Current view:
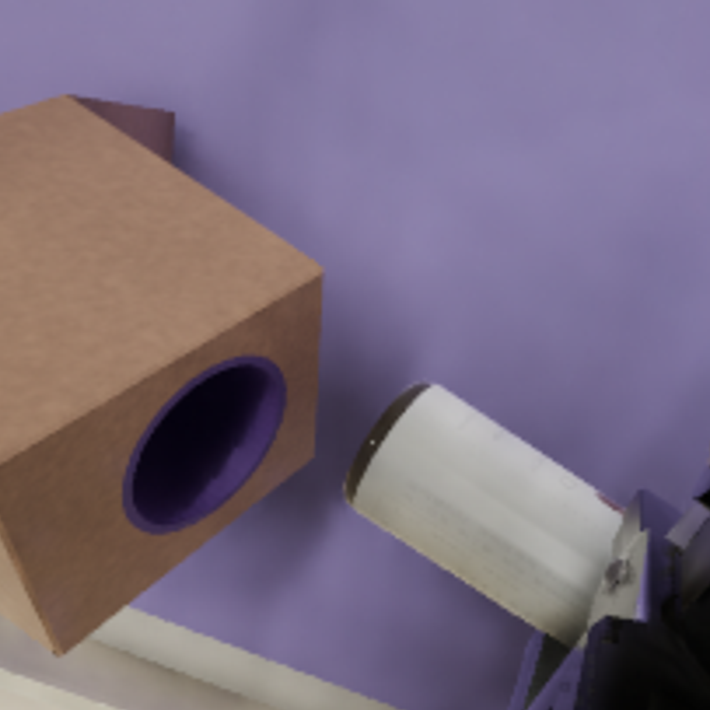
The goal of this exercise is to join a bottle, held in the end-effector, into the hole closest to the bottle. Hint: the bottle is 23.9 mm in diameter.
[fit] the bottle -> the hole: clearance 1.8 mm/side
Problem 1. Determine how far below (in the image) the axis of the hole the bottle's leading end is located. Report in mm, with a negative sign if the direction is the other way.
-15.9

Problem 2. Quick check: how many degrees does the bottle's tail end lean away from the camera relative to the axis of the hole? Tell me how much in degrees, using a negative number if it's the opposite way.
8.1

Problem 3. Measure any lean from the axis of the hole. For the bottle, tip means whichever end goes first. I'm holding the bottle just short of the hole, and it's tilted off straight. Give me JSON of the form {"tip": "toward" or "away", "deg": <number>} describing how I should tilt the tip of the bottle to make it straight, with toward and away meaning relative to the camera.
{"tip": "away", "deg": 8.1}

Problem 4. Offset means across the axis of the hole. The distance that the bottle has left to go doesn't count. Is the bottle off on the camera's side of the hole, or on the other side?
the other side

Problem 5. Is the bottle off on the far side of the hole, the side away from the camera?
Yes
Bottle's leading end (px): (382, 438)
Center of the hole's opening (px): (211, 447)
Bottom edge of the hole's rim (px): (153, 524)
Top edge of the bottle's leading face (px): (423, 378)
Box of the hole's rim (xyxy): [132, 364, 279, 525]
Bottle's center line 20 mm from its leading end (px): (488, 507)
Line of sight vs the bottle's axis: 77.6°
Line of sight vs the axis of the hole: 61.1°
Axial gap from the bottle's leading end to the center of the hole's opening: 15.7 mm
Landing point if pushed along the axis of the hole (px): (304, 384)
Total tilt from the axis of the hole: 8.2°
